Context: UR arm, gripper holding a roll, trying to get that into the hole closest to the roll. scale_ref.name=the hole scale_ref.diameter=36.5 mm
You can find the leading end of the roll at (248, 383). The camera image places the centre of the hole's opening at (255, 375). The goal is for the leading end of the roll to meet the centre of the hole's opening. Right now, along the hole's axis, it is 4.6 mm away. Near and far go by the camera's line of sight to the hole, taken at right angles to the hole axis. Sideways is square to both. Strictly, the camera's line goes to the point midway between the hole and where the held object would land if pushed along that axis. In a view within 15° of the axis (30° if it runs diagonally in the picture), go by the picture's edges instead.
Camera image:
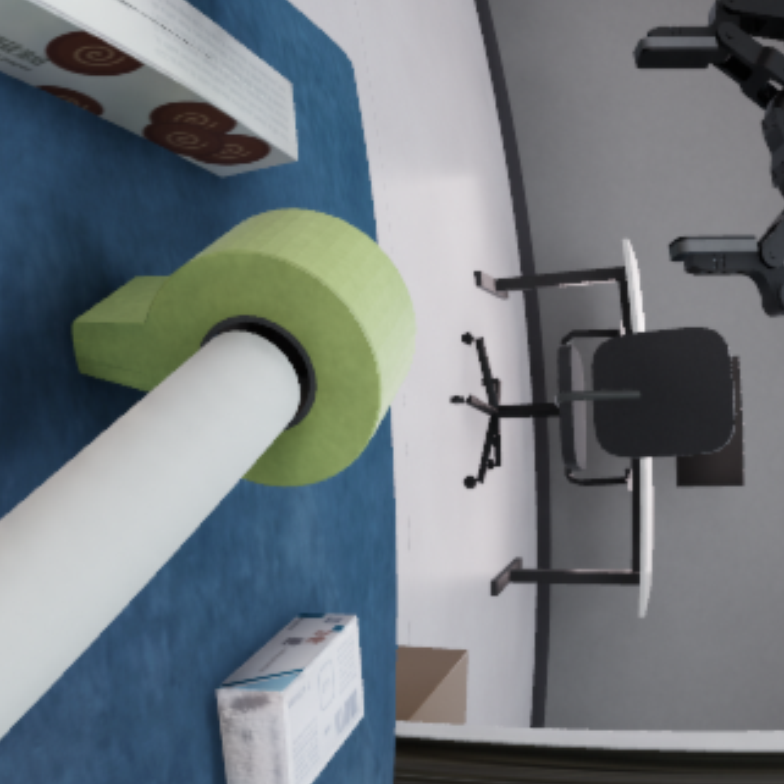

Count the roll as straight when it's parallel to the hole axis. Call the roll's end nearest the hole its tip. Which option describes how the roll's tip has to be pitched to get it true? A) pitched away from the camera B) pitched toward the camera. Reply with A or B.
A
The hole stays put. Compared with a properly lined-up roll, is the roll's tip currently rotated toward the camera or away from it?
The tip is rotated 3° toward the camera.
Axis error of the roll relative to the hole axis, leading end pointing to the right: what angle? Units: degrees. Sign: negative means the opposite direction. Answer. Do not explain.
2
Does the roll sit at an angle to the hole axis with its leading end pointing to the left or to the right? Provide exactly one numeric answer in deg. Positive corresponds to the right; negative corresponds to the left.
2
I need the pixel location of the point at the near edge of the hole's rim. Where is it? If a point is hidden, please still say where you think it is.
(288, 339)
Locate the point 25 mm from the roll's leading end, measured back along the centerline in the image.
(211, 420)
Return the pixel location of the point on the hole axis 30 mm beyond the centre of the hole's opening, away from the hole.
(216, 419)
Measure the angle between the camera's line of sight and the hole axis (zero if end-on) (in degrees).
35
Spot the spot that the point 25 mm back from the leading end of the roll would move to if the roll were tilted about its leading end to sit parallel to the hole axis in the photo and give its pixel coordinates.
(215, 419)
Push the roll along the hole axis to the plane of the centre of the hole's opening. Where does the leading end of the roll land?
(253, 376)
